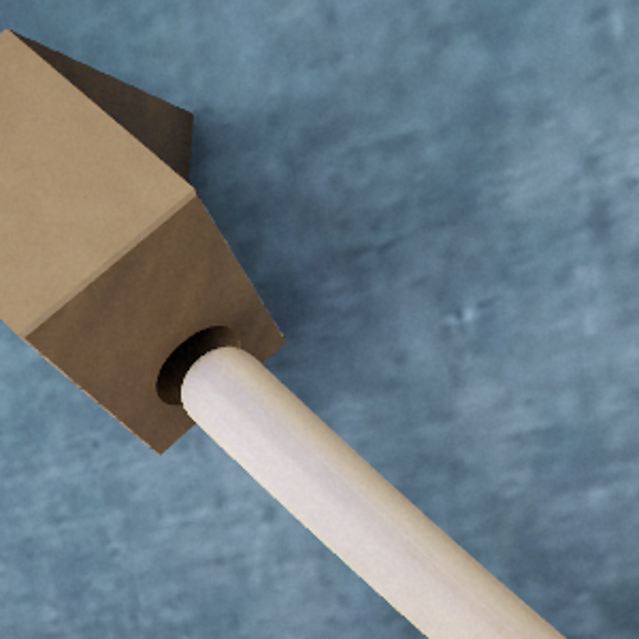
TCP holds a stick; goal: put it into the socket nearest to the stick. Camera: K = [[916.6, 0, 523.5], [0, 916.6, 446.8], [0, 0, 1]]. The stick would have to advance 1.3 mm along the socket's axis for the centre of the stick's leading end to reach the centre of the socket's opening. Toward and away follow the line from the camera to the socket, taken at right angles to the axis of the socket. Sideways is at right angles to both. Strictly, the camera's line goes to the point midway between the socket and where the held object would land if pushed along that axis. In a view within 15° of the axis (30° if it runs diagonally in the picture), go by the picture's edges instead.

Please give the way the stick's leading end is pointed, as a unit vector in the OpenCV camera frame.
[-0.75, -0.65, 0.12]
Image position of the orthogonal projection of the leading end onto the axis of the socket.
(204, 370)
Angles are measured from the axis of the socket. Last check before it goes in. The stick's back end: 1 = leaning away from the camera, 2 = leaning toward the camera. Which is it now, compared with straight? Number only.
1
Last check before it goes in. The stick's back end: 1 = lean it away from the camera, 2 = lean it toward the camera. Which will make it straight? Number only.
2
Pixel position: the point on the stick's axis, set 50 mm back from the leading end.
(412, 556)
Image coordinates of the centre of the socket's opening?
(199, 366)
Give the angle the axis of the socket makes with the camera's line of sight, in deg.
56.6°
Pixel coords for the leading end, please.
(203, 369)
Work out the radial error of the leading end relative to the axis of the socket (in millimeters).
0 mm
